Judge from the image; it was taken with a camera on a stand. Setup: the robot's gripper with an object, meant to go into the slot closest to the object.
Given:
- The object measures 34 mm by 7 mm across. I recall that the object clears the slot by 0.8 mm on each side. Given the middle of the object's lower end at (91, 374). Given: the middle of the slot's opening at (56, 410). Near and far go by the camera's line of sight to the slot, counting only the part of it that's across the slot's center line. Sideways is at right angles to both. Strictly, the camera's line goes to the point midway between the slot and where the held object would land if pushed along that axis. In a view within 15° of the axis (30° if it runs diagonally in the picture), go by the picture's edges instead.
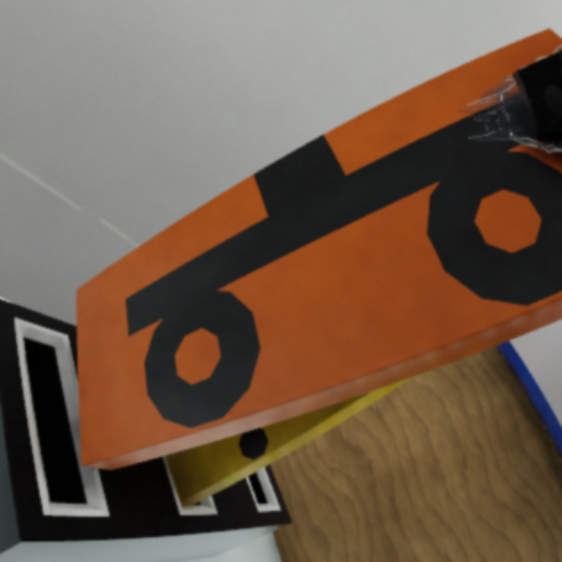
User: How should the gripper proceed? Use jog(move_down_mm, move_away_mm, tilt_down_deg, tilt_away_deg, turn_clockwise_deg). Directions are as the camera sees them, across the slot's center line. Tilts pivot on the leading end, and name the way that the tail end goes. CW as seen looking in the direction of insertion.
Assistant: jog(0.7, -2.5, -10, 9, 0)
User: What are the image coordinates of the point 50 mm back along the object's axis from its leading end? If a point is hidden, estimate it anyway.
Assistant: (363, 243)
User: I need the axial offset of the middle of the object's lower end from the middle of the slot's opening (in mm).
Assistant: 9.6 mm
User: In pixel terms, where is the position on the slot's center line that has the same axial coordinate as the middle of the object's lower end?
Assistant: (87, 383)
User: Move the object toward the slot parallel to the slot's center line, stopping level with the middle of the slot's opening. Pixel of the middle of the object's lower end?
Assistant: (61, 401)
